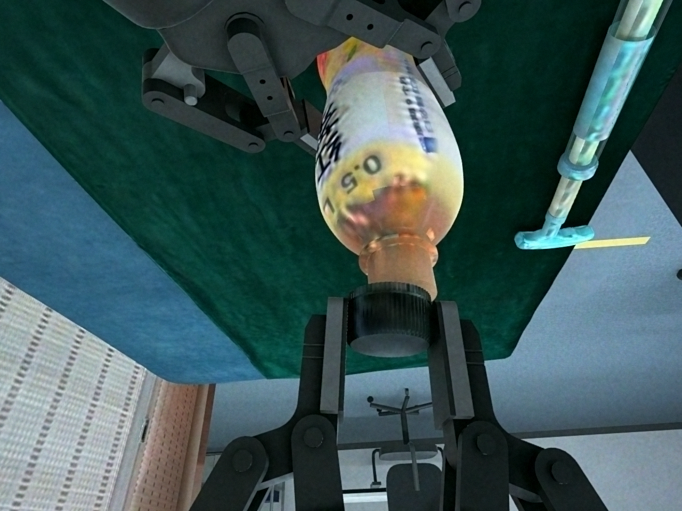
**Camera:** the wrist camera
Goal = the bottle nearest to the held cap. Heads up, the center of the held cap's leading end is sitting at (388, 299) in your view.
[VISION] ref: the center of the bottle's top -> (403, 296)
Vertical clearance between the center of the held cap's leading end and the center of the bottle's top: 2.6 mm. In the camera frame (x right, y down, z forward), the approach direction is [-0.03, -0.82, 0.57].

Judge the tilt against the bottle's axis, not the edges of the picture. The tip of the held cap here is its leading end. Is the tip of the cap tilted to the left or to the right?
The tip is tilted to the right.
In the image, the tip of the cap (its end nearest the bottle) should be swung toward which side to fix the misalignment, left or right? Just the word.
left
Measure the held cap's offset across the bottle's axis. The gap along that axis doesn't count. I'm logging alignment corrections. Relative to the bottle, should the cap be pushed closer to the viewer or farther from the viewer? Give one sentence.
It should be pushed farther from the viewer.
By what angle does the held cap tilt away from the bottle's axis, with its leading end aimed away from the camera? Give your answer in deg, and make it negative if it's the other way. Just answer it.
-4
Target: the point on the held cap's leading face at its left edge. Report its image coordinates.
(347, 301)
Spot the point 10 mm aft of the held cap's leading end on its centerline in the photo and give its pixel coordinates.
(389, 326)
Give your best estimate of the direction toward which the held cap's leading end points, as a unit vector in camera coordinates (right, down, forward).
[0.04, -0.87, 0.50]
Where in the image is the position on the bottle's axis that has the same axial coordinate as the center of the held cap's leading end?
(404, 302)
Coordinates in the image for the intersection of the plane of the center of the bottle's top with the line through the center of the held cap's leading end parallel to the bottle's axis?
(387, 293)
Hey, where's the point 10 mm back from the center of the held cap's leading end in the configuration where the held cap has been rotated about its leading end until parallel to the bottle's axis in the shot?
(391, 325)
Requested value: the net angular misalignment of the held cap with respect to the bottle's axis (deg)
6
